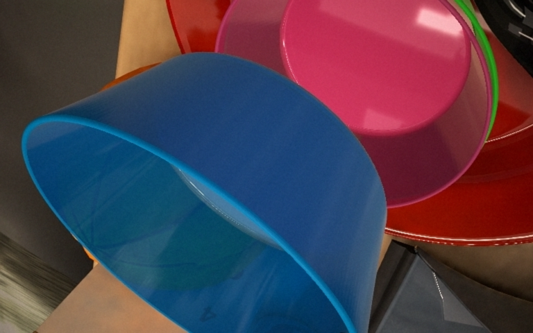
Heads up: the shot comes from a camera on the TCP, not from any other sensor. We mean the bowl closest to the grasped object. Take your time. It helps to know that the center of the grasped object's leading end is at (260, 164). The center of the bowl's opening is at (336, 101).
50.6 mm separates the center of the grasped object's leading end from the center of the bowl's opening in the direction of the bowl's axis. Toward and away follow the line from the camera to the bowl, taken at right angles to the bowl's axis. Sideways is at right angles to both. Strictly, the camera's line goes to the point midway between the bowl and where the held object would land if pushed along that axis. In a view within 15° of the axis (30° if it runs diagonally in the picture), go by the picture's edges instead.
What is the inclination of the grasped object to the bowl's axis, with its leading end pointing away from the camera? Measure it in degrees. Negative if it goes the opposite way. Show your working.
Leading end at (260, 164)
30 mm back along its center line: (212, 226)
If it were straight, that would be at (219, 220)
The difference has a component of 10.0 px away from the camera
At about 1.79 px/mm, that's 10.0 / 1.79 = 5.6 mm
Its tail end leans asin(5.6 / 30) = 11° that way, so its leading end points toward the camera
Answer: -11
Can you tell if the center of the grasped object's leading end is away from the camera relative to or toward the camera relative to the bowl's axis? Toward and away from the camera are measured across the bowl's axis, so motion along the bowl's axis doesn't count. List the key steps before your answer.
Leading end at (260, 164), bowl at (336, 101)
Gap along the axis ≈ 50.6 mm
Pushed straight in, it lands at (311, 95)
Its miss has a component of 10.3 px away from the camera
Scale that way ≈ 1.93 px/mm
Offset = 10.3 / 1.93 = 5.3 mm
Answer: away
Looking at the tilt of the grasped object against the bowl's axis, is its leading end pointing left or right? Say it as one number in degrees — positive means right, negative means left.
1
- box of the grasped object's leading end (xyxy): [153, 50, 387, 252]
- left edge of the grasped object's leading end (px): (154, 88)
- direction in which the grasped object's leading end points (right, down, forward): [0.51, -0.67, 0.54]
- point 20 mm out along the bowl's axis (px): (320, 126)
